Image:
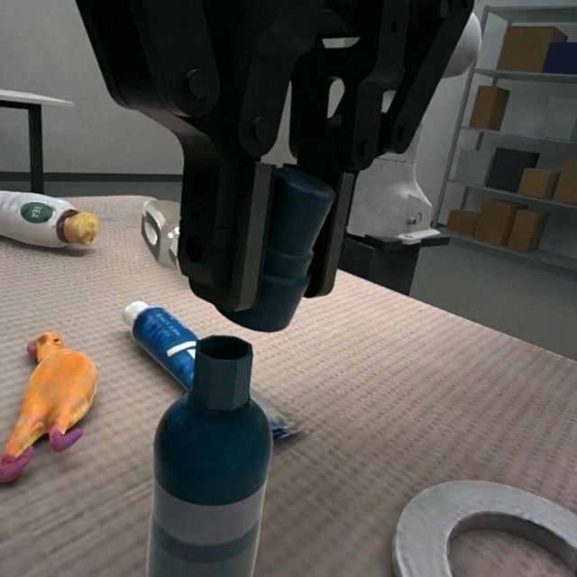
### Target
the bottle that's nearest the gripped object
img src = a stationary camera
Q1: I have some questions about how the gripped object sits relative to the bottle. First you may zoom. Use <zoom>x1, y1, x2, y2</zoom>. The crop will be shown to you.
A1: <zoom>80, 100, 370, 390</zoom>
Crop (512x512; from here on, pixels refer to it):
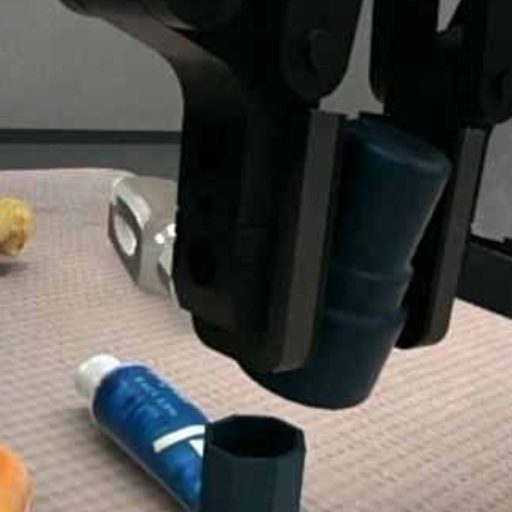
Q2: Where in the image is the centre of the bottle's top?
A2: [255, 436]
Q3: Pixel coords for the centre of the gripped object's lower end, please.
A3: [301, 368]
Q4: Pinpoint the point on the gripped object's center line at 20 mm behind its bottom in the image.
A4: [341, 266]
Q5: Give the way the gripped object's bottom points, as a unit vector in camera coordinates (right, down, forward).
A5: [-0.35, 0.82, 0.45]
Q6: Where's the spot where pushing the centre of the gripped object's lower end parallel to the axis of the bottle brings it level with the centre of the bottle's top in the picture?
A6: [292, 448]
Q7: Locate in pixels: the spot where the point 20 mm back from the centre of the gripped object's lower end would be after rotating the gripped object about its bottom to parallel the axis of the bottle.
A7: [315, 253]
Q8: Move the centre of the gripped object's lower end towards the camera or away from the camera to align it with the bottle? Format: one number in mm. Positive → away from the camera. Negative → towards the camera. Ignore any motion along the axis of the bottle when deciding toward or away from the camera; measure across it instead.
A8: 3.1
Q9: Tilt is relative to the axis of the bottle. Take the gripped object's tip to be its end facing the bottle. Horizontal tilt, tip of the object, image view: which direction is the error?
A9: Left
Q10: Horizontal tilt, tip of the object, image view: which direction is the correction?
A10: Right
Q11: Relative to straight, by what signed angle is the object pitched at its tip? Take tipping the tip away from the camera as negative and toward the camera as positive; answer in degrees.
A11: -9°
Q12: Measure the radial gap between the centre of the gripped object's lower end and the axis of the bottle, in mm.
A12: 7.2
